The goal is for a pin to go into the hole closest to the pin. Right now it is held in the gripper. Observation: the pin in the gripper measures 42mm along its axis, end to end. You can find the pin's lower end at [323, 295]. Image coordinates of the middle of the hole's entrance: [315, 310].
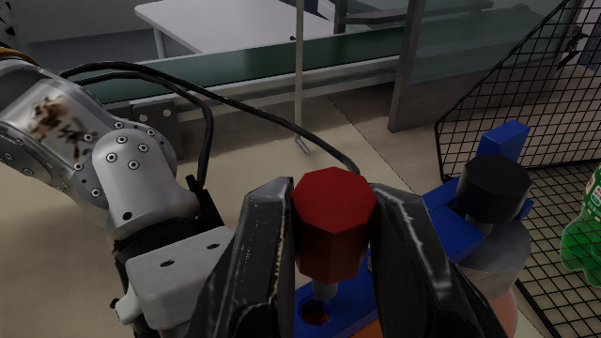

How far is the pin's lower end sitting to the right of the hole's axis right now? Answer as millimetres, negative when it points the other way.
1.8
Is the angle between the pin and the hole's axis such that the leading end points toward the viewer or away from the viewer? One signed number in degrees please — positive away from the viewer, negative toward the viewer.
7
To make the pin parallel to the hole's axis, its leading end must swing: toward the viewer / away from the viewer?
toward
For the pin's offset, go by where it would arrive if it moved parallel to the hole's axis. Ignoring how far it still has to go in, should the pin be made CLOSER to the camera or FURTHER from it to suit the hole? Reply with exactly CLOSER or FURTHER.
CLOSER
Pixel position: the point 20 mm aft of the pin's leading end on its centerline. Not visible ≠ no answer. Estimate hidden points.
[327, 255]
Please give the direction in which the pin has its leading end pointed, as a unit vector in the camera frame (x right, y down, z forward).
[-0.01, 0.70, 0.72]
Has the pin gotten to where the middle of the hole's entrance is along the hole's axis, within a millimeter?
no
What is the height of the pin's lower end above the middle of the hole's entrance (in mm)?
4.6
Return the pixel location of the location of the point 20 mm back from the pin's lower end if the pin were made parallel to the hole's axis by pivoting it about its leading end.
[327, 246]
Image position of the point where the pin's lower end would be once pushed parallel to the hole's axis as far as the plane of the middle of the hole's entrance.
[322, 304]
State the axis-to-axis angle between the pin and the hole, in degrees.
7
